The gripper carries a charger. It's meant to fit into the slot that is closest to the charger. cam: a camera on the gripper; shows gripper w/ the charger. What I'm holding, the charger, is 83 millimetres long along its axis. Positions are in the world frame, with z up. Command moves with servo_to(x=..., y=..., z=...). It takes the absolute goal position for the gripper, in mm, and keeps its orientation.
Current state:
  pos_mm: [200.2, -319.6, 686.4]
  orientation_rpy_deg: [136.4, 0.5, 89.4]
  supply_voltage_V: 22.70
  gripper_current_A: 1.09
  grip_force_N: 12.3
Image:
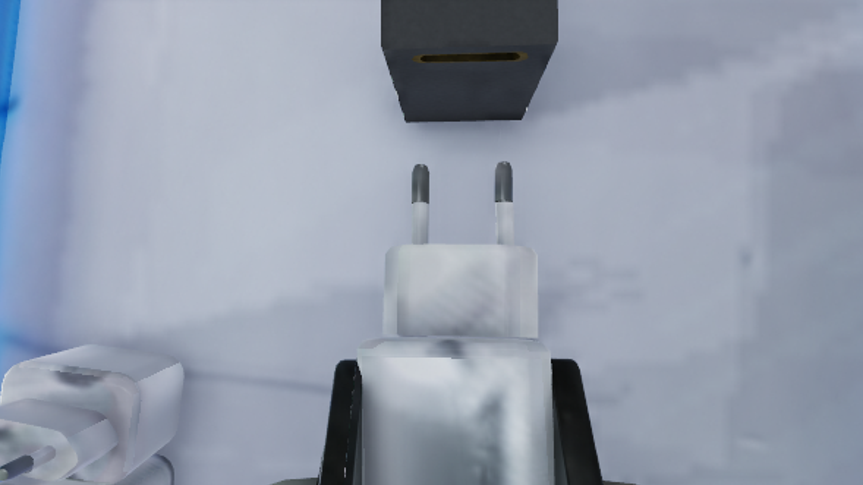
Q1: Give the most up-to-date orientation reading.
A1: [136.4, 0.5, 89.4]
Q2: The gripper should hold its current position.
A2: servo_to(x=200.2, y=-319.6, z=686.4)
